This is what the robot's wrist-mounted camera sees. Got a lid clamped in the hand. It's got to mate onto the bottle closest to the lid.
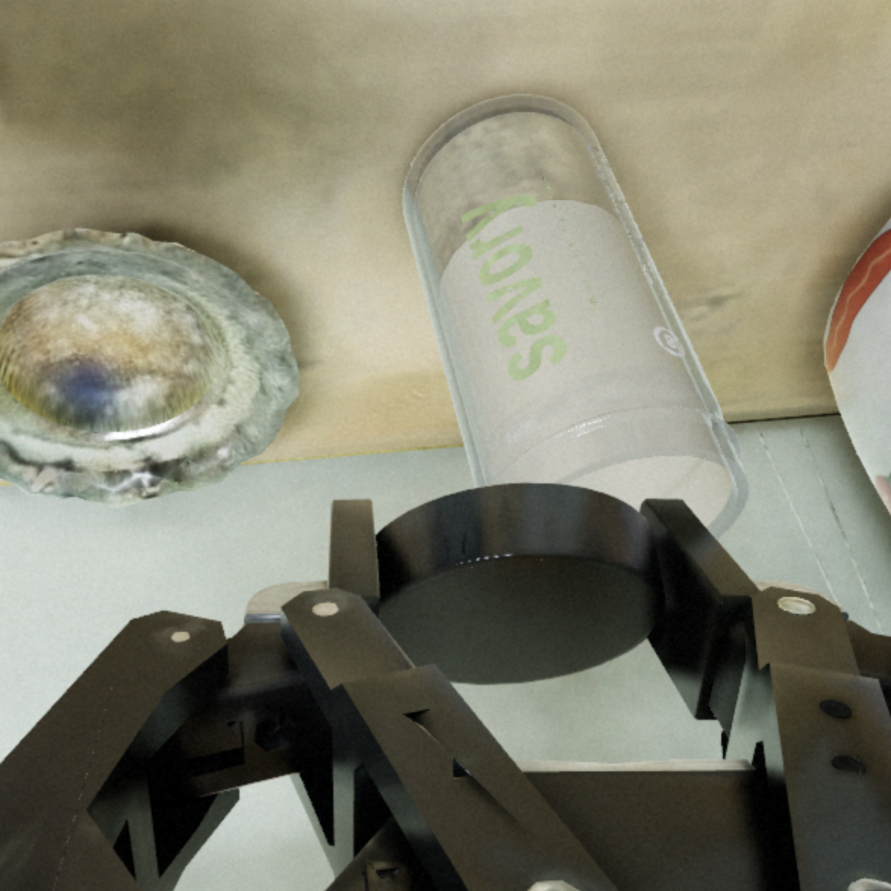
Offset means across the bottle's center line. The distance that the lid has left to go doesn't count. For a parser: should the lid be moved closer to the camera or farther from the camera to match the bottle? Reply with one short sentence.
It should be moved farther from the camera.

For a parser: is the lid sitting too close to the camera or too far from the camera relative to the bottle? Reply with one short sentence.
It is too close to the camera.

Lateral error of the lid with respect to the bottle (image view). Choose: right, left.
Left

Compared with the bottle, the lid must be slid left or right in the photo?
Right

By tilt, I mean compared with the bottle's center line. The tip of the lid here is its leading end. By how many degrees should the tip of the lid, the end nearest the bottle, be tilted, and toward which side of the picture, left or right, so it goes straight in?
7° to the left
